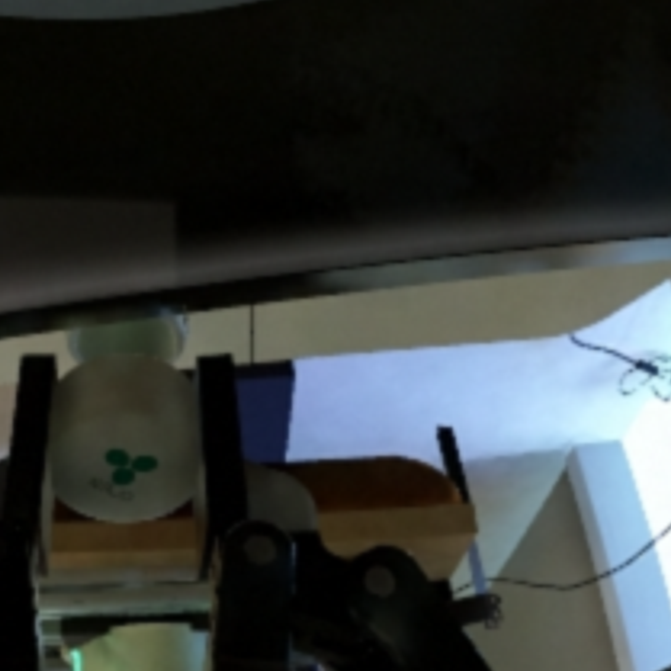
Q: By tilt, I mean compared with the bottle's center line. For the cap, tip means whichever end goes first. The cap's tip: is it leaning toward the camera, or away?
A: away
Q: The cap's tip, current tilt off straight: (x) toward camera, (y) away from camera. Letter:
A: y
